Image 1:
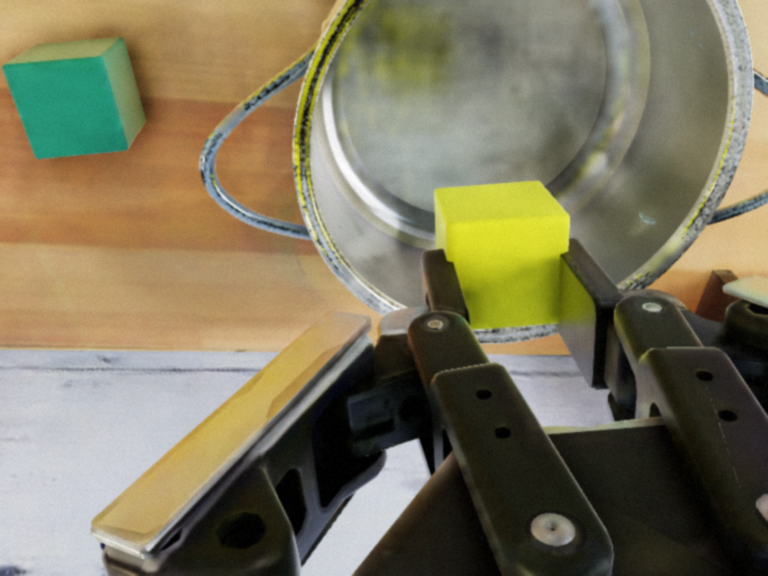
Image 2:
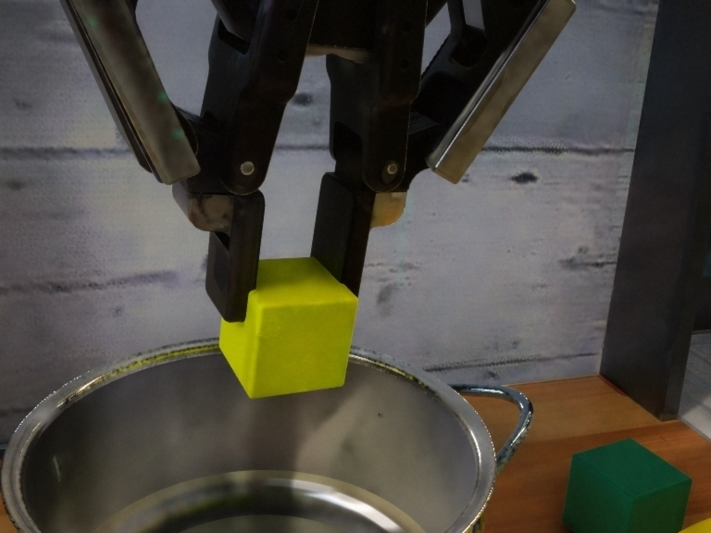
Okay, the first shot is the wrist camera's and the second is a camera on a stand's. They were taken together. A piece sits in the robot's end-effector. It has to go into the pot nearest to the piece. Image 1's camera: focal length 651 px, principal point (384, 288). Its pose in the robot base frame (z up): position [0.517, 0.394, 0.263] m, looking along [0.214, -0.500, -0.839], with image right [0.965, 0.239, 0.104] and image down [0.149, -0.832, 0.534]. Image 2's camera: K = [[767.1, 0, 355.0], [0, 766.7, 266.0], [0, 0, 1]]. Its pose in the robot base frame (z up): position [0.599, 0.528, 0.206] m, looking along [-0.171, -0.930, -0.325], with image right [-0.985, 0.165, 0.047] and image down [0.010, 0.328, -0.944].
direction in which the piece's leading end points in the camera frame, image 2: [-0.16, 0.91, 0.39]
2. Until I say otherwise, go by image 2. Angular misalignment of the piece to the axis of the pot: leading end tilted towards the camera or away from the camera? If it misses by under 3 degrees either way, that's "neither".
away
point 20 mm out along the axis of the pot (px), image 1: (545, 185)
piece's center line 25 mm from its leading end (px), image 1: (504, 269)
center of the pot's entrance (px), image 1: (523, 157)
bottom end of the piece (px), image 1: (486, 233)
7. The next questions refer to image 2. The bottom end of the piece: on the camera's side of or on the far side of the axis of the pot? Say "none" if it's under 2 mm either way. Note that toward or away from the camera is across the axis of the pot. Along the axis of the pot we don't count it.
far side
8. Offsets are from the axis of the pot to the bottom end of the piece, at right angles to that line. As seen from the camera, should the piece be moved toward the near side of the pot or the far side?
near
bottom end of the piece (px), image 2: (279, 366)
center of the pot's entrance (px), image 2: (258, 438)
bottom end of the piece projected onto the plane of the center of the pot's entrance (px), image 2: (279, 401)
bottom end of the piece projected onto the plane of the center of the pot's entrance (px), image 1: (477, 215)
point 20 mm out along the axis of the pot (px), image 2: (258, 373)
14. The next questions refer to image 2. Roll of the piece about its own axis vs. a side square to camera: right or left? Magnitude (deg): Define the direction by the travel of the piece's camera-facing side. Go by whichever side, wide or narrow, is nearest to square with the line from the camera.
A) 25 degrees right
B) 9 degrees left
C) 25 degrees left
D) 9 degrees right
A
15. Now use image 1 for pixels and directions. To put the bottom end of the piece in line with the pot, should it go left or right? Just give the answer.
right
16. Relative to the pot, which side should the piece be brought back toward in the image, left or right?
Right
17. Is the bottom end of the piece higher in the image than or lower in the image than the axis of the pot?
lower
